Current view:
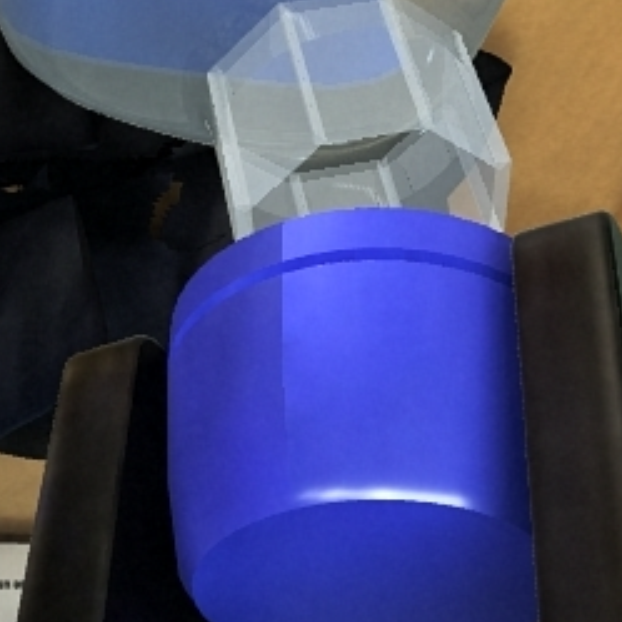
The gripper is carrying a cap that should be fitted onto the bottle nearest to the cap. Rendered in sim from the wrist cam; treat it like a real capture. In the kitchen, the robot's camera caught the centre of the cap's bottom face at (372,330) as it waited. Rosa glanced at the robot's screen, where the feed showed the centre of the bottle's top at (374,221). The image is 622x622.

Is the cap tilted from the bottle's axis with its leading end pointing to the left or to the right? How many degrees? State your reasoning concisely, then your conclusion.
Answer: Leading end at (372,330)
20 mm back along its center line: (376,570)
If it were straight, that would be at (436,562)
The difference has a component of 59.6 px to the left
At about 14.66 px/mm, that's 59.6 / 14.66 = 4.1 mm
Its tail end leans asin(4.1 / 20) = 12° that way, so its leading end points to the right
Answer: Right, 12 degrees

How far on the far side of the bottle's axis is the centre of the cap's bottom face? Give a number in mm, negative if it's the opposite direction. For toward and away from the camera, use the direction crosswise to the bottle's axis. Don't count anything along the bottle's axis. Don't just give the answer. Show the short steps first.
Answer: Leading end at (372,330), bottle at (374,221)
Gap along the axis ≈ 14.2 mm
Pushed straight on, it lands at (336,198)
Its miss has a component of 32.7 px nearer to the camera
Scale that way ≈ 7.5 px/mm
Offset = 32.7 / 7.5 = 4.4 mm
Answer: -4.4

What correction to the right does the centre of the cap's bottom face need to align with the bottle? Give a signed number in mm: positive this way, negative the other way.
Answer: 2.6

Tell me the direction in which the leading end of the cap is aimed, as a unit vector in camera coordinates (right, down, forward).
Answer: [0.00, -0.72, 0.69]

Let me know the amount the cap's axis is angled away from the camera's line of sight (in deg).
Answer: 54 degrees

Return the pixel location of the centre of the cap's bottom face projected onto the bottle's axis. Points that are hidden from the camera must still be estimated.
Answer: (412,351)
